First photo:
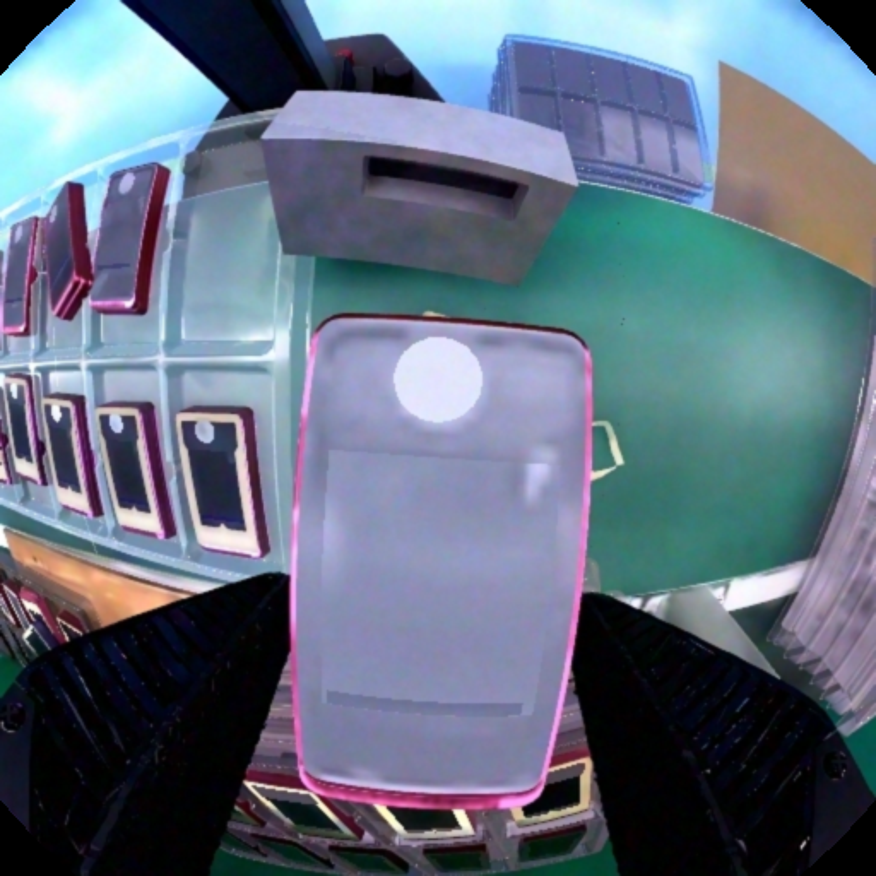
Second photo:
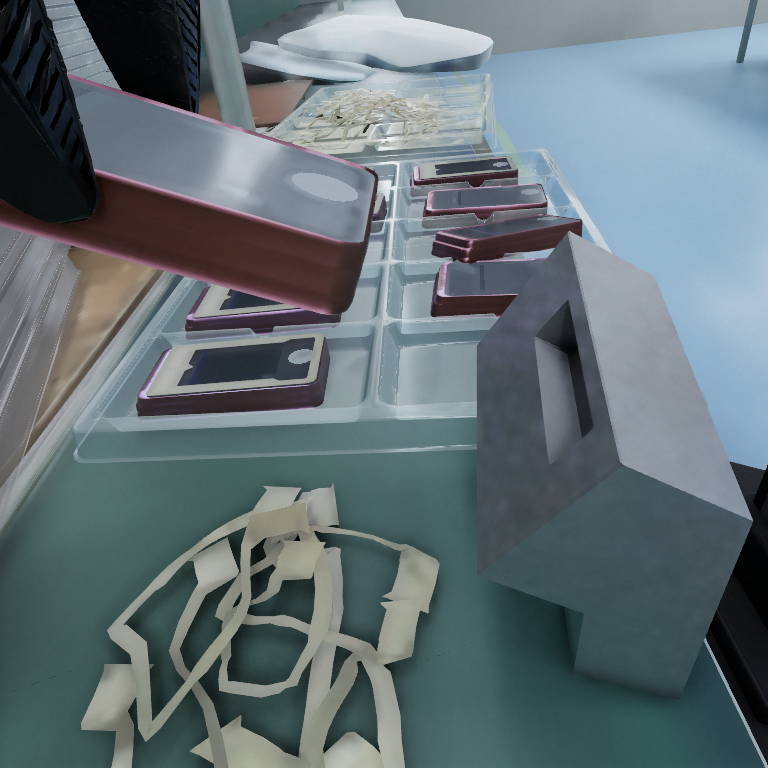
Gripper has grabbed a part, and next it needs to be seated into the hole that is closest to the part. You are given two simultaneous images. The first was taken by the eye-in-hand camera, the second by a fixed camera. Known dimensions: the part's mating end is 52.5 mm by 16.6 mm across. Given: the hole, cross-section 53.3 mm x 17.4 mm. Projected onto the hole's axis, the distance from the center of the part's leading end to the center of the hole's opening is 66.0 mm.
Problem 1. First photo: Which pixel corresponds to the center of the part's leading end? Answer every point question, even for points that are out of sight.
[452, 332]
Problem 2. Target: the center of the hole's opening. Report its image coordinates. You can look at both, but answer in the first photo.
[443, 187]
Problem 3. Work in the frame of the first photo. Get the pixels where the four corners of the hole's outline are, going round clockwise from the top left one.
[362, 155], [530, 185], [513, 221], [361, 195]
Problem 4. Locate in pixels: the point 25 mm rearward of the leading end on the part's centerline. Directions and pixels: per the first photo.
[444, 457]
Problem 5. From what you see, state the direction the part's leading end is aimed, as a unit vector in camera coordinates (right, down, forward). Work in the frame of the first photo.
[0.07, -0.99, 0.11]
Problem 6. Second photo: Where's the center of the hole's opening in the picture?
[559, 375]
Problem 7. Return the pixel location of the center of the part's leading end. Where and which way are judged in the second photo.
[366, 237]
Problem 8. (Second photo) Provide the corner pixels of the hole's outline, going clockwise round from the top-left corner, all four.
[568, 298], [593, 428], [549, 466], [534, 336]
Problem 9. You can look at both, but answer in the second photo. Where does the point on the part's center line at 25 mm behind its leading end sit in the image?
[261, 206]
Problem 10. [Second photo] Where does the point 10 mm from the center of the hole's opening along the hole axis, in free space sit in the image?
[529, 361]
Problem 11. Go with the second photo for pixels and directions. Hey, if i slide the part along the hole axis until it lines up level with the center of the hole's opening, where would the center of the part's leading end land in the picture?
[596, 348]
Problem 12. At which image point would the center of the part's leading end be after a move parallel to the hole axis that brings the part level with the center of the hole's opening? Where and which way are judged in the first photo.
[464, 153]
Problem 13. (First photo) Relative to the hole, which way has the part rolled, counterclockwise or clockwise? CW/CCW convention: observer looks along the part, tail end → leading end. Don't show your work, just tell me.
counterclockwise
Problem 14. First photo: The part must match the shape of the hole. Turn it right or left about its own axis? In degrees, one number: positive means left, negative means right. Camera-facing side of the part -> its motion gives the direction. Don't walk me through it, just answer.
-9
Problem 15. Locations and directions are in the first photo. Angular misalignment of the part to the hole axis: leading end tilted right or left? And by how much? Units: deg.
1° left
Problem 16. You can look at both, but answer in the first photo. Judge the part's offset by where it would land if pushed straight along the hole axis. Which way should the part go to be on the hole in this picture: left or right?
left
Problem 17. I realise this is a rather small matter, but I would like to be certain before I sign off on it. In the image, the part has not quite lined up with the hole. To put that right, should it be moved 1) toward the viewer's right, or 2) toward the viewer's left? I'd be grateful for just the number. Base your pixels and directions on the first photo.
2
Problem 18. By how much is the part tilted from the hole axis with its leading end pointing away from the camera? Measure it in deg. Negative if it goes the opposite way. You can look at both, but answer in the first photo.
-10
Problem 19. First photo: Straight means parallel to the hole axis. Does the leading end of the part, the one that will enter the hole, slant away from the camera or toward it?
toward
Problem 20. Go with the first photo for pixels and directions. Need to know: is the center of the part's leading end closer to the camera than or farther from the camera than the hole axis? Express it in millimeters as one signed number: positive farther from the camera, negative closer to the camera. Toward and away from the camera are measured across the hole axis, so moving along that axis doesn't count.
-14
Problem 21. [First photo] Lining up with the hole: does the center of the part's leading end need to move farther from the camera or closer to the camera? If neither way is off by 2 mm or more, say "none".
farther
